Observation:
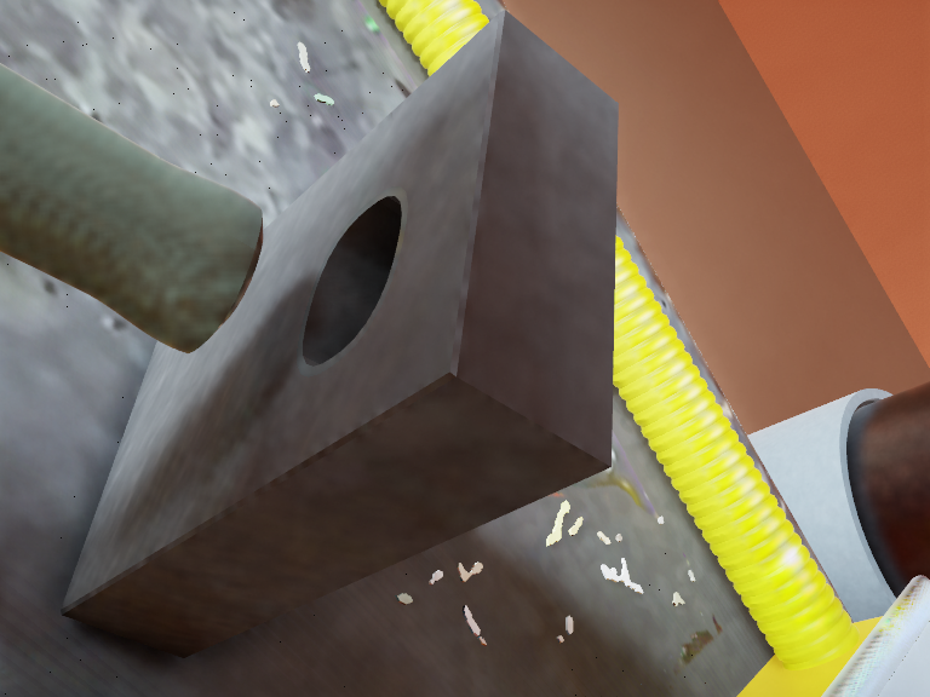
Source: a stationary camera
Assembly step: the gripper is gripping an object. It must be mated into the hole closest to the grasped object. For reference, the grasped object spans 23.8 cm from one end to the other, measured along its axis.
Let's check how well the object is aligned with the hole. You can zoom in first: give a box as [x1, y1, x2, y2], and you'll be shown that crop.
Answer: [0, 80, 570, 650]
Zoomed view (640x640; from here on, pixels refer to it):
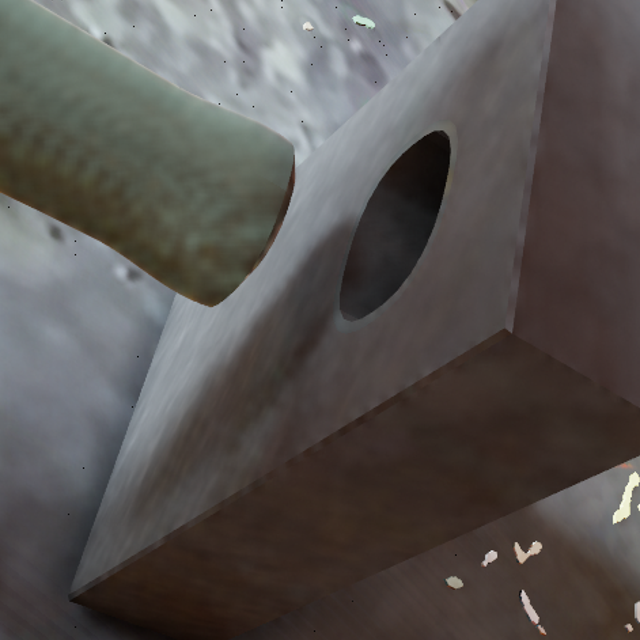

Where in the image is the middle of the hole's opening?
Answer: (394, 223)

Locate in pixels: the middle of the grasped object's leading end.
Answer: (259, 229)

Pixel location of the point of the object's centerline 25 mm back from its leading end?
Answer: (86, 134)

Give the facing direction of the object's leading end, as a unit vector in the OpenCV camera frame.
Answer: [0.76, 0.45, 0.47]

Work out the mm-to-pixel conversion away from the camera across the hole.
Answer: 2.7

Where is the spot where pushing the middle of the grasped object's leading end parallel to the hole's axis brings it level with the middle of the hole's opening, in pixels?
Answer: (331, 270)

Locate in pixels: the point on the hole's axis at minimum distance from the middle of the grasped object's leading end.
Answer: (319, 178)

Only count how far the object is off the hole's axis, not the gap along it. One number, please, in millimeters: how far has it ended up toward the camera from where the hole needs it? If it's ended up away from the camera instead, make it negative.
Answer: -12.0 mm

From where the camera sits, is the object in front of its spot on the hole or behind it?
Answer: behind

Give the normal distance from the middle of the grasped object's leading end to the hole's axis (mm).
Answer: 15.5 mm
